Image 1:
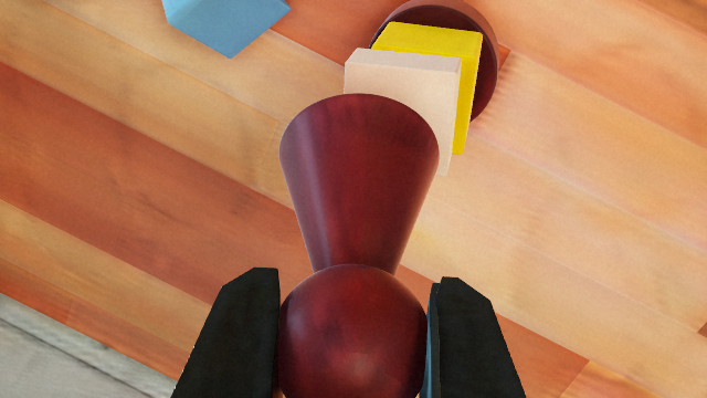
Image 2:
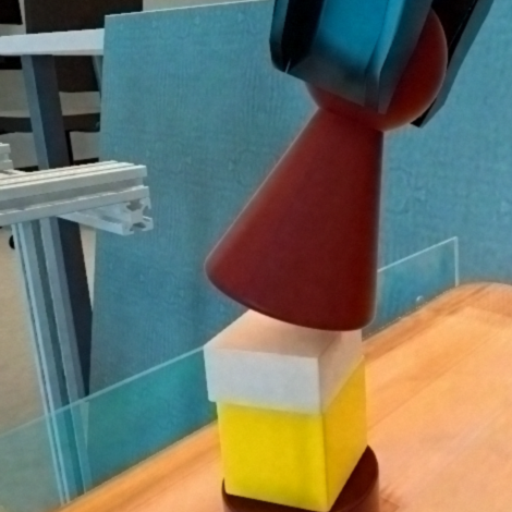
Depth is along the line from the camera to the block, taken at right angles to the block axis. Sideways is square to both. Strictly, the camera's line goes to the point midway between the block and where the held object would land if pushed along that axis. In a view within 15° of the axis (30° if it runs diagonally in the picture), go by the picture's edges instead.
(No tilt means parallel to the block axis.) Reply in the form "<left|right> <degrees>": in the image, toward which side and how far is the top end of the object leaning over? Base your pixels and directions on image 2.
right 22.2
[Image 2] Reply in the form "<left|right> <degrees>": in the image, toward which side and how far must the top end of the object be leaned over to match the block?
left 22.2
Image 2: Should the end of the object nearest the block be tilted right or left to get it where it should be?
right
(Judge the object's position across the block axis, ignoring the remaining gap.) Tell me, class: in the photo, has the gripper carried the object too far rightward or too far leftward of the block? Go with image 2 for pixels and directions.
It has carried it too far rightward.
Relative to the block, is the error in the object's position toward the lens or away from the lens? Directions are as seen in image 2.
Toward the lens
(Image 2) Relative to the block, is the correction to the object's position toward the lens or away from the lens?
Away from the lens
